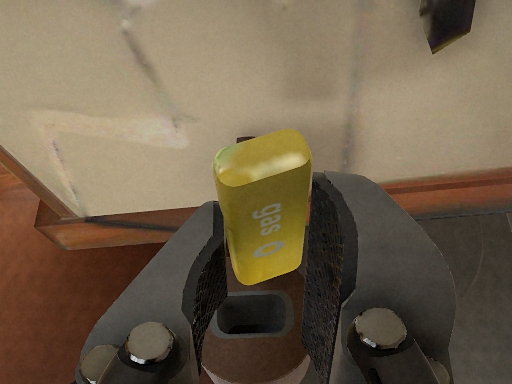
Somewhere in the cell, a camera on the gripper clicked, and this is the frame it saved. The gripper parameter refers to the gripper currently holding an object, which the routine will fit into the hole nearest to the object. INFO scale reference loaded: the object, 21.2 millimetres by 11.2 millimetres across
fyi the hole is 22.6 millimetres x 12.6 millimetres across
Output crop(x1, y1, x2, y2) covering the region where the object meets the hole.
crop(120, 100, 370, 350)
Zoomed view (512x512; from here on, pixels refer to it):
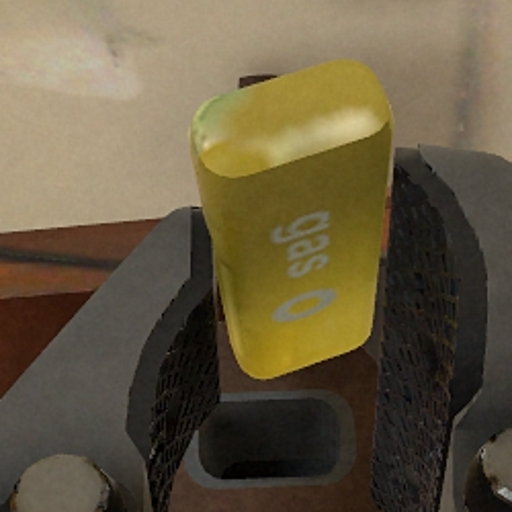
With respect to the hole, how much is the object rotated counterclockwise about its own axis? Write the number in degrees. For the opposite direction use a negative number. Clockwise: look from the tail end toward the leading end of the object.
18
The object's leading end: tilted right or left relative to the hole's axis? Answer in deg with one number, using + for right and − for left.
0
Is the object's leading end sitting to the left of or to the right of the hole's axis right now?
Right
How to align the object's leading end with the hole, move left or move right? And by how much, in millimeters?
Left, 6.8 mm
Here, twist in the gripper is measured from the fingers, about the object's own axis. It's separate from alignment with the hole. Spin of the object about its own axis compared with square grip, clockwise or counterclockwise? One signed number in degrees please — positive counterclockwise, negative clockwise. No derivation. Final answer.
21
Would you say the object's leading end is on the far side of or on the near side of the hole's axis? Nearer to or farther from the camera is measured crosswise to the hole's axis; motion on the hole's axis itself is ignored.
Far side
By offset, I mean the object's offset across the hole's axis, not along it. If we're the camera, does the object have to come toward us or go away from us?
toward us
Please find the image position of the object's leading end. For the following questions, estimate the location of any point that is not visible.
[301, 336]
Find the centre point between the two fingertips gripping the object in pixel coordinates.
[301, 224]
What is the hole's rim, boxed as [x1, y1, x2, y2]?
[197, 398, 340, 479]
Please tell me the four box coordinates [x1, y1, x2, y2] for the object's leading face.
[234, 292, 367, 382]
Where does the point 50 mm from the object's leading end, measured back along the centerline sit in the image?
[292, 168]
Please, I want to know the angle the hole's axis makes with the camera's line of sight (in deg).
16 deg
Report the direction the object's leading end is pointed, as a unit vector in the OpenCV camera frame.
[0.04, 0.50, 0.87]
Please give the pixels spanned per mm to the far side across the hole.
6.2
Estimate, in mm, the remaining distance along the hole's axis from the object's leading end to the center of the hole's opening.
13.6 mm
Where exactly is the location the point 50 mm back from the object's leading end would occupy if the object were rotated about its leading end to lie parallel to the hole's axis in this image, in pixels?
[291, 169]
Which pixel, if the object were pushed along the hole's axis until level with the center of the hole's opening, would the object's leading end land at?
[303, 367]
